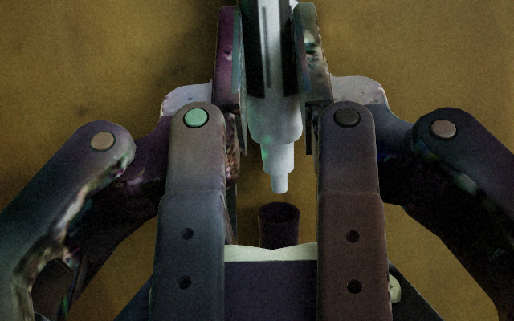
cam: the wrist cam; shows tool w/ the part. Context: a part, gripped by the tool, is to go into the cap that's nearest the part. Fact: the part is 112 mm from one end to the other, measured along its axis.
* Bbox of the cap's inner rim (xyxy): [261, 203, 296, 223]
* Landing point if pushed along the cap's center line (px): [279, 213]
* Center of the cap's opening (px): [279, 213]
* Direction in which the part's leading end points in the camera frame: [0.07, 0.88, 0.48]
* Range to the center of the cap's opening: 17.2 cm
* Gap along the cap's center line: 9.4 mm
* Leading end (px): [279, 189]
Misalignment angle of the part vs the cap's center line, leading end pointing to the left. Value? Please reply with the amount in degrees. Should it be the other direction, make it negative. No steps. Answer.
-4
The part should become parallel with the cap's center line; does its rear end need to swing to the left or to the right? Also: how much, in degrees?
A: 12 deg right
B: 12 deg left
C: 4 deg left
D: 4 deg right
D
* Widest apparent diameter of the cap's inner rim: 34 px
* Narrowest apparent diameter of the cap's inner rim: 19 px
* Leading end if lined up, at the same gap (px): [279, 189]
